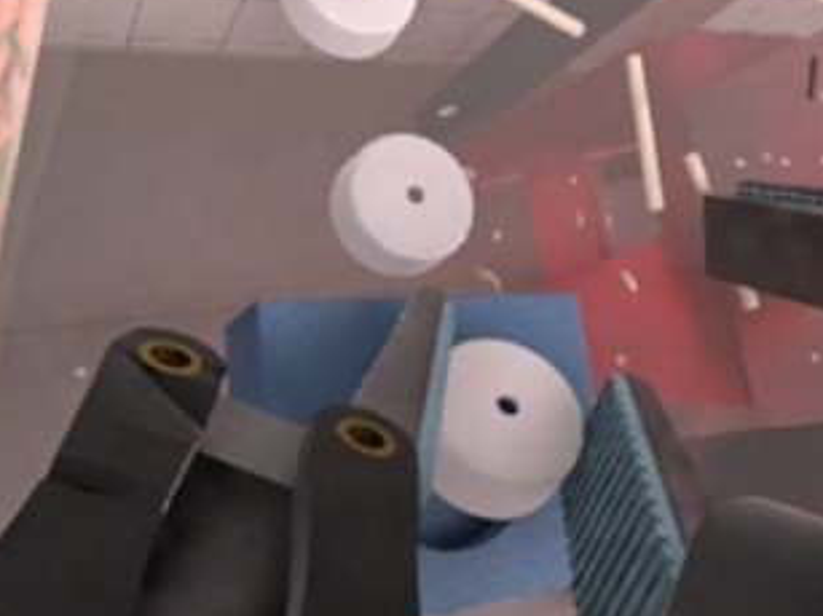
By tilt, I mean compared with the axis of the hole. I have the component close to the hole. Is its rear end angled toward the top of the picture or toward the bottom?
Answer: Top
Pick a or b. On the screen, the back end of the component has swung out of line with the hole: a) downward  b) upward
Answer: b
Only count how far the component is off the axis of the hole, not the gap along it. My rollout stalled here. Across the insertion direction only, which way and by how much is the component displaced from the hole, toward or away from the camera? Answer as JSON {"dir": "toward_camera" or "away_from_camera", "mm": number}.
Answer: {"dir": "away_from_camera", "mm": 3}
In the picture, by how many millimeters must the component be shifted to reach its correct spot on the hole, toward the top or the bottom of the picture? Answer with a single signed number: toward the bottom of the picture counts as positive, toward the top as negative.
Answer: +1 mm
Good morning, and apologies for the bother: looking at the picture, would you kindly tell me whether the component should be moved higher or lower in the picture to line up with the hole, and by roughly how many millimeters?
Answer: Lower, by 1 mm
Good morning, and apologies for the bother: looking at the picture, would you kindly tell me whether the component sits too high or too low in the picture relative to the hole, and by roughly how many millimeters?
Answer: Too high, by 1 mm
